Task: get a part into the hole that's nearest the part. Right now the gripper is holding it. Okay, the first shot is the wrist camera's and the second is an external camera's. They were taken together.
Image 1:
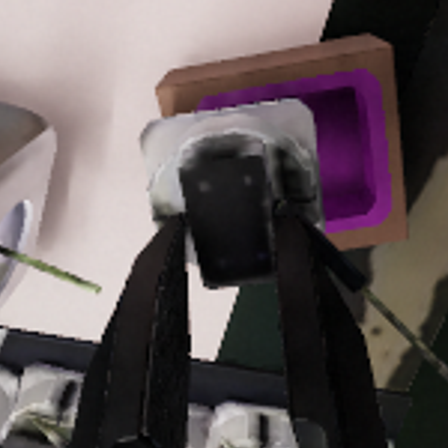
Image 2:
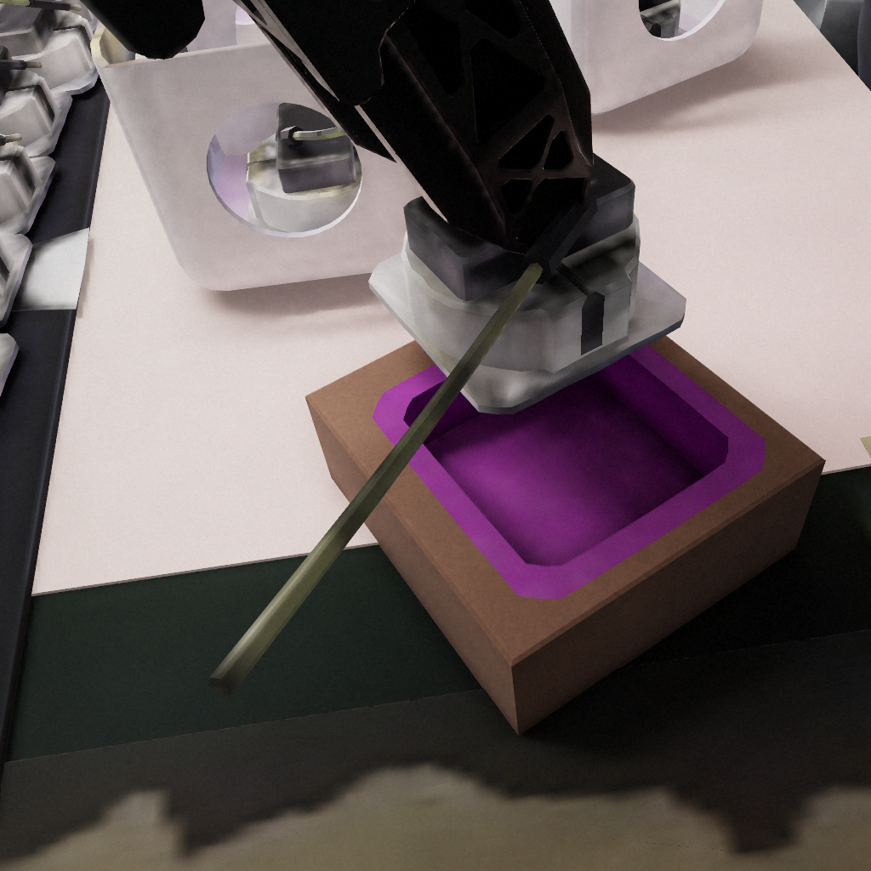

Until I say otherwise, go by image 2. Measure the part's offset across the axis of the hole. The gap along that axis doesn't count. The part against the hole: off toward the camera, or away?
away
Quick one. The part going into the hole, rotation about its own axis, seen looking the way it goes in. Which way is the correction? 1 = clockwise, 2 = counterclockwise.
2
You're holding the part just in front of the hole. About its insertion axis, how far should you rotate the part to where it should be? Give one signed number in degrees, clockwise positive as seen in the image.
-2°
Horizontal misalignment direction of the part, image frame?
left
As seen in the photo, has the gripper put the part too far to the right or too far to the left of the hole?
It has put it too far to the left.
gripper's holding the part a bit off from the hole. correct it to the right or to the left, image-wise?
to the right
